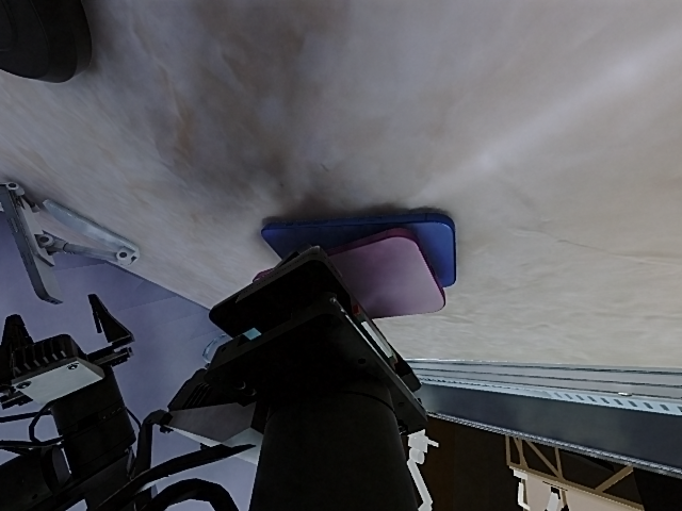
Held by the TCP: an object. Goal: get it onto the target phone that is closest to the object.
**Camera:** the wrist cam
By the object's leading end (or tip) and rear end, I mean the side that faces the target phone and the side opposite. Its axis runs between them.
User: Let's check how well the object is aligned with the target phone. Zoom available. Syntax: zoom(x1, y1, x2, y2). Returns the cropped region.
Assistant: zoom(200, 110, 540, 450)
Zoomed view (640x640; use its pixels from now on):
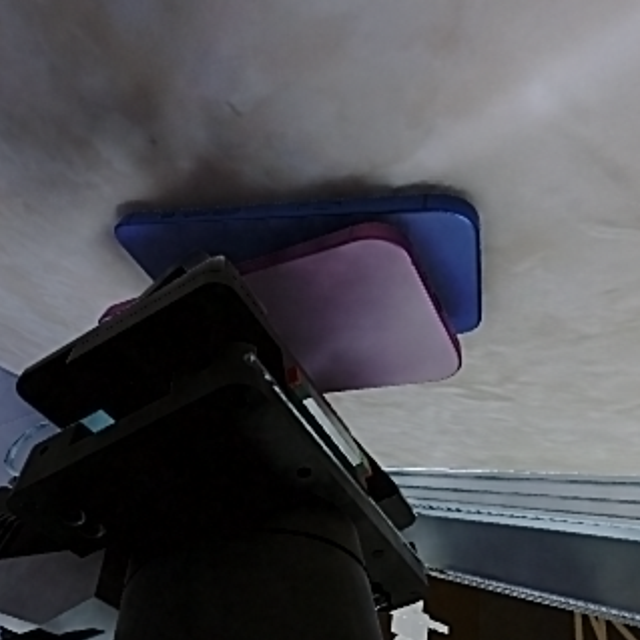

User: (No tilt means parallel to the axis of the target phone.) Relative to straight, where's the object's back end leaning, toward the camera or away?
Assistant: It's leaning toward the camera.

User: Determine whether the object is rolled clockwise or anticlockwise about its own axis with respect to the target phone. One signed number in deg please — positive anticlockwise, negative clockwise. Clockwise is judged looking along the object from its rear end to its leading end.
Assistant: 15

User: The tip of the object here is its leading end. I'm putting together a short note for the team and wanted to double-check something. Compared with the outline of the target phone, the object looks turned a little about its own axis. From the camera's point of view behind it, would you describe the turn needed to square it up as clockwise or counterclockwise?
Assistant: Clockwise

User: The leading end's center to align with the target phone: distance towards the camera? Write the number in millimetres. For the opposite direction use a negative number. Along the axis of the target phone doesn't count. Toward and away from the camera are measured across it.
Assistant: 16.7

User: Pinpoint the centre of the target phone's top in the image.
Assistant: (281, 278)

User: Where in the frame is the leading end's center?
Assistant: (260, 331)

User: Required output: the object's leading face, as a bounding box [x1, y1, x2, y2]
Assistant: [96, 210, 470, 397]

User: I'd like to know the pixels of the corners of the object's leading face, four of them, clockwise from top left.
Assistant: (96, 309), (397, 210), (470, 360), (186, 397)

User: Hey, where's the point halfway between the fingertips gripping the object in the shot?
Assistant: (241, 325)

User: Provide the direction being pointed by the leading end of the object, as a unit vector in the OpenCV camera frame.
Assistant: [0.27, -0.65, 0.71]

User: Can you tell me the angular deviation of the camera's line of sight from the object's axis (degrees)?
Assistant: 52

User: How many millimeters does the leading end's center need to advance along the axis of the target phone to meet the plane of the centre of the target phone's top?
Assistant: 18.1 mm

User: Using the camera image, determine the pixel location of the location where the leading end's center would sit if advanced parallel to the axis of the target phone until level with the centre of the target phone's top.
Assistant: (272, 297)

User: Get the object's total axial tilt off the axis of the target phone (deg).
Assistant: 13
